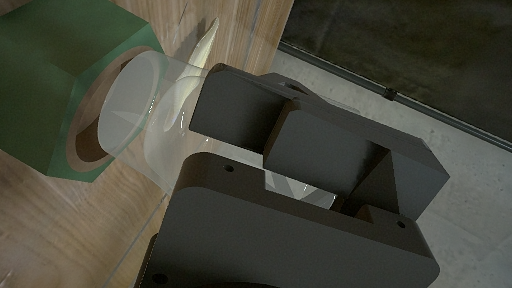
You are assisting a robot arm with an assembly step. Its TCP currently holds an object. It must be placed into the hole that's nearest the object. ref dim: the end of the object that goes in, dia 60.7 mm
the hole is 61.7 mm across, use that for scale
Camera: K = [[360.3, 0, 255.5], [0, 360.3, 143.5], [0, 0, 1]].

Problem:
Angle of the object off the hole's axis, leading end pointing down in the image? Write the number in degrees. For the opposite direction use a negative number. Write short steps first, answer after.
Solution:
Leading end at (131, 101)
50 mm back along its center line: (217, 142)
If it were straight, that would be at (214, 148)
The difference has a component of 6.1 px up in the image
At about 1.95 px/mm, that's 6.1 / 1.95 = 3.1 mm
Its rear end leans asin(3.1 / 50) = 4° that way, so its leading end points down in the image
Answer: 4

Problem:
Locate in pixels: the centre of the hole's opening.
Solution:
(118, 110)

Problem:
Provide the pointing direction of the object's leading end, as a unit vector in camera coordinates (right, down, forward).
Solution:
[-0.90, -0.43, 0.05]

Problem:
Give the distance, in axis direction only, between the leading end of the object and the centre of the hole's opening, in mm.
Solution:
3.2 mm

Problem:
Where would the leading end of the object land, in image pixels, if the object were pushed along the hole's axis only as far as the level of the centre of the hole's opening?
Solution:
(125, 98)
